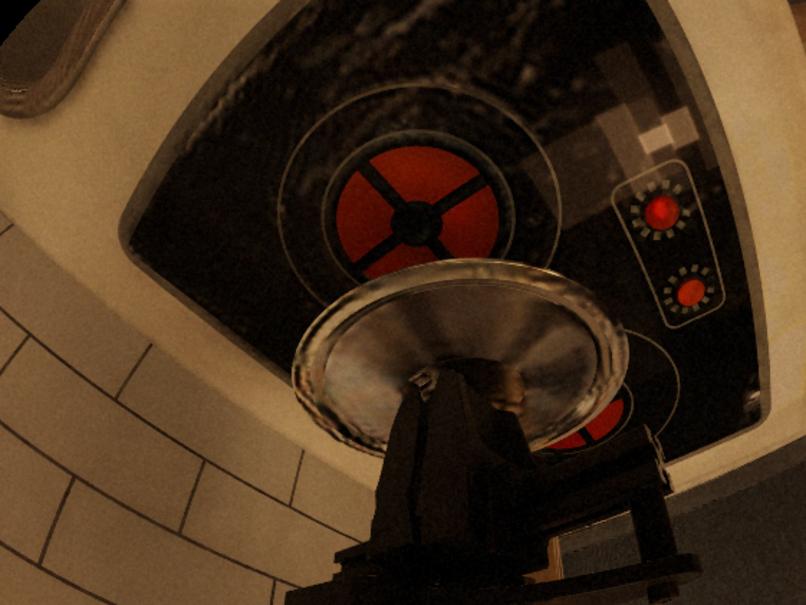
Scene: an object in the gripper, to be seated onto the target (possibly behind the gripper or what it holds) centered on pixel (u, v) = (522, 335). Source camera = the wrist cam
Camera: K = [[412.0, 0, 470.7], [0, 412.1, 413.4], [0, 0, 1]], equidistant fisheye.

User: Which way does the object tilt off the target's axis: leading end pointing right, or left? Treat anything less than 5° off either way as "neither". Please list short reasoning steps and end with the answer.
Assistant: Leading end at (463, 388)
10 mm back along its center line: (465, 416)
If it were straight, that would be at (463, 413)
The difference has a component of 1.4 px right
At about 3.49 px/mm, that's 1.4 / 3.49 = 0.4 mm
Its back end leans asin(0.4 / 10) = 2° that way, so its leading end points left
Answer: neither
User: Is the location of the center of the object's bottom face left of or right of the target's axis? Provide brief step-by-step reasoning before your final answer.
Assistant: Leading end at (463, 388), target at (522, 335)
Gap along the axis ≈ 35.4 mm
Pushed straight on, it lands at (461, 318)
Its miss has a component of 58.5 px left
Scale that way ≈ 2.7 px/mm
Offset = 58.5 / 2.7 = 21.7 mm
Answer: Left
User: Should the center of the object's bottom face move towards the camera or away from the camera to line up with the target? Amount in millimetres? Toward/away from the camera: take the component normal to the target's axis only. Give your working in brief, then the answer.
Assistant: Leading end at (463, 388), target at (522, 335)
Gap along the axis ≈ 35.4 mm
Pushed straight on, it lands at (461, 318)
Its miss has a component of 23.4 px towards the camera
Scale that way ≈ 2.13 px/mm
Offset = 23.4 / 2.13 = 11.0 mm
Answer: Away, 11.0 mm
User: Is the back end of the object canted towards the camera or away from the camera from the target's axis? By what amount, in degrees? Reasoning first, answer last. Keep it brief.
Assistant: Leading end at (463, 388)
10 mm back along its center line: (465, 416)
If it were straight, that would be at (463, 413)
The difference has a component of 3.9 px away from the camera
At about 2.31 px/mm, that's 3.9 / 2.31 = 1.7 mm
Its back end leans asin(1.7 / 10) = 10° that way, so its leading end points towards the camera
Answer: Away, 10°
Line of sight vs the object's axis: 55°
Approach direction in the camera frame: [-0.03, -0.76, 0.65]
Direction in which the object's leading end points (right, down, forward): [-0.09, -0.85, 0.52]
